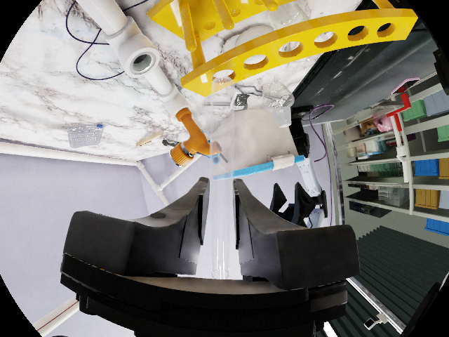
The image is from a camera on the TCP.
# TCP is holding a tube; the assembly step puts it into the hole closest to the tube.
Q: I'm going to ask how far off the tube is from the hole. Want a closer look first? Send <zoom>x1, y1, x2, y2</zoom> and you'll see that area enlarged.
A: <zoom>170, 20, 300, 150</zoom>
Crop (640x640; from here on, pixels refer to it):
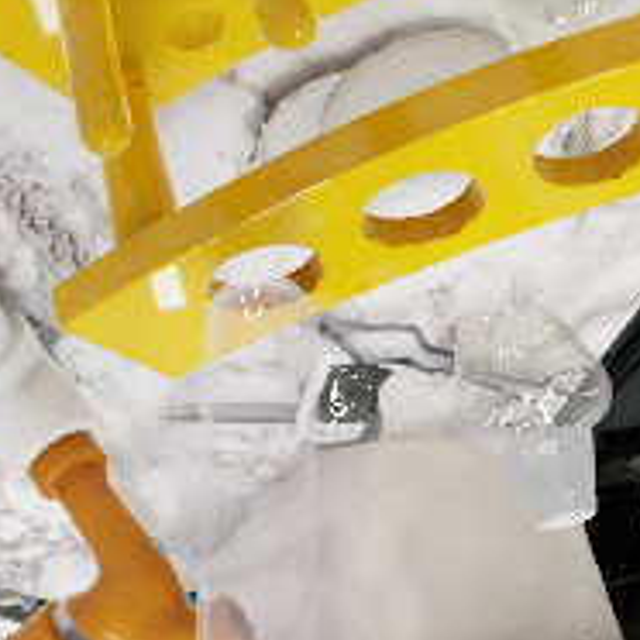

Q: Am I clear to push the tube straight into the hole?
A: No. Swing the tube's tail end 15° right and 12° toward the camera, pivoting on its leading end. Shift the tube 9.1 mm away from the camera. Then push it straight in.

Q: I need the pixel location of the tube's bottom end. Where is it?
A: (262,277)

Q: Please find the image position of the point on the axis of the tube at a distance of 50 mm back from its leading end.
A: (256,560)

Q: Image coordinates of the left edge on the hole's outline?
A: (207,296)

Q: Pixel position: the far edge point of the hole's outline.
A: (273,309)

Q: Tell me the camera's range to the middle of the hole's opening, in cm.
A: 16.1 cm

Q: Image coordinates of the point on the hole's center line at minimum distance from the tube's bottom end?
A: (271,301)

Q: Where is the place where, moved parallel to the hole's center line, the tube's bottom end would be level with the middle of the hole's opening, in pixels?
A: (256,256)
